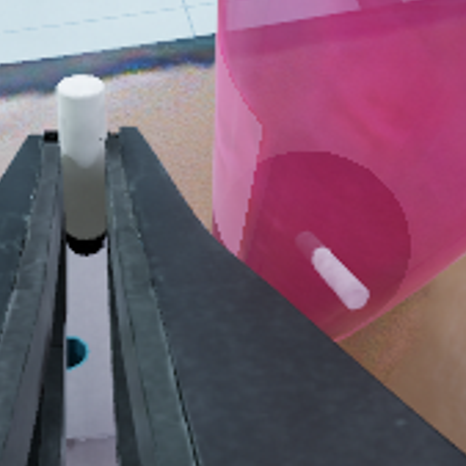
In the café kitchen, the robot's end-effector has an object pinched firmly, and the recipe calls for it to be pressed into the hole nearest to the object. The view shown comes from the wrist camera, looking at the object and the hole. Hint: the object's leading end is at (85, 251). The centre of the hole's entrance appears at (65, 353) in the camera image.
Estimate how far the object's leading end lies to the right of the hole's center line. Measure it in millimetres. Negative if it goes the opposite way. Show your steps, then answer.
Leading end at (85, 251), hole at (65, 353)
Gap along the axis ≈ 32.2 mm
Pushed straight in, it lands at (88, 376)
Its miss has a component of 22.0 px to the right
Scale that way ≈ 5.25 px/mm
Offset = 22.0 / 5.25 = 4.2 mm
Answer: 4.2

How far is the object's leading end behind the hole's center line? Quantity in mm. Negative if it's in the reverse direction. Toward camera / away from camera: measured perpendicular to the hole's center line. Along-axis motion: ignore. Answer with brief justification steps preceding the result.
Leading end at (85, 251), hole at (65, 353)
Gap along the axis ≈ 32.2 mm
Pushed straight in, it lands at (88, 376)
Its miss has a component of 23.9 px toward the viewer
Scale that way ≈ 3.81 px/mm
Offset = 23.9 / 3.81 = 6.3 mm
Answer: -6.3

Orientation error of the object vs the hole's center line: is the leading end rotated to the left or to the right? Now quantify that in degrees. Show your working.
Leading end at (85, 251)
30 mm back along its center line: (79, 85)
If it were straight, that would be at (81, 83)
The difference has a component of 1.9 px to the left
At about 7.33 px/mm, that's 1.9 / 7.33 = 0.3 mm
Its tail end leans asin(0.3 / 30) = 1° that way, so its leading end points to the right
Answer: Right, 1 degree
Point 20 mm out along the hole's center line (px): (61, 281)
